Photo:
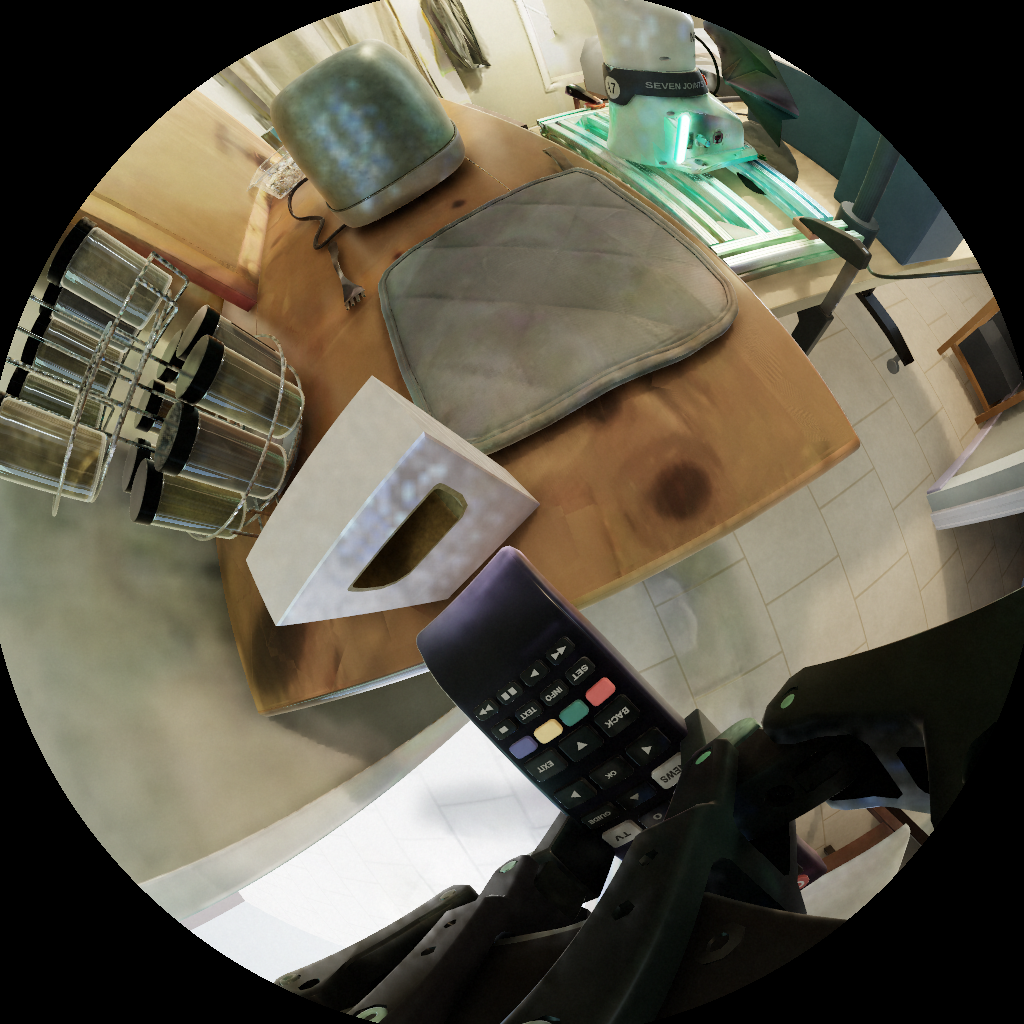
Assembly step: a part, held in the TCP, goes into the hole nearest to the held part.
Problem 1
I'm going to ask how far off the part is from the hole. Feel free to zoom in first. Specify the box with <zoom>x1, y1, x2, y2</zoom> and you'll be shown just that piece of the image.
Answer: <zoom>200, 270, 780, 850</zoom>
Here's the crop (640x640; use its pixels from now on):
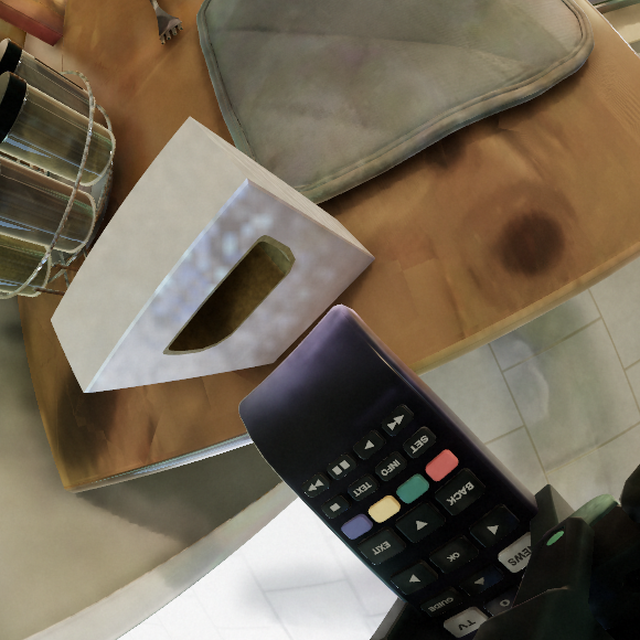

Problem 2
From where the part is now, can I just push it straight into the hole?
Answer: No. Shift the part 3.5 mm to the left and 2.2 mm away from the viewer. Then push it straight in.
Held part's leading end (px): [292, 354]
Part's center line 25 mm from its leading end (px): [351, 422]
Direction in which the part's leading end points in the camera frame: [-0.66, -0.69, 0.30]
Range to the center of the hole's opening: 12.3 cm
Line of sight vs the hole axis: 66 deg
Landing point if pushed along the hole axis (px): [242, 293]
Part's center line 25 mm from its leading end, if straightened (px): [351, 422]
